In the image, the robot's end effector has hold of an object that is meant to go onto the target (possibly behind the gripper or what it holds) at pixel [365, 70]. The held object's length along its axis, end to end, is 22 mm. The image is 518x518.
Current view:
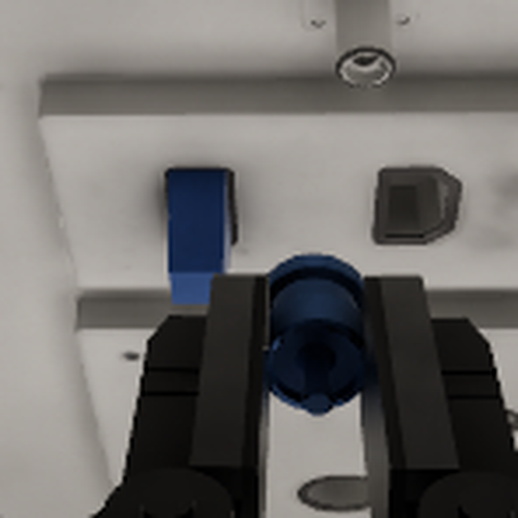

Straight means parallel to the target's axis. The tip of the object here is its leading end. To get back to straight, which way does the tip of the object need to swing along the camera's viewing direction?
Toward the camera

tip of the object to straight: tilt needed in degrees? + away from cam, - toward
-26°

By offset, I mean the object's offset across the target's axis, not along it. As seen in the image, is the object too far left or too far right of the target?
Too far left

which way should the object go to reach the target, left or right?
right

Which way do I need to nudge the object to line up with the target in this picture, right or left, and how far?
Right, 8 mm

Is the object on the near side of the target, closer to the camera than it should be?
No
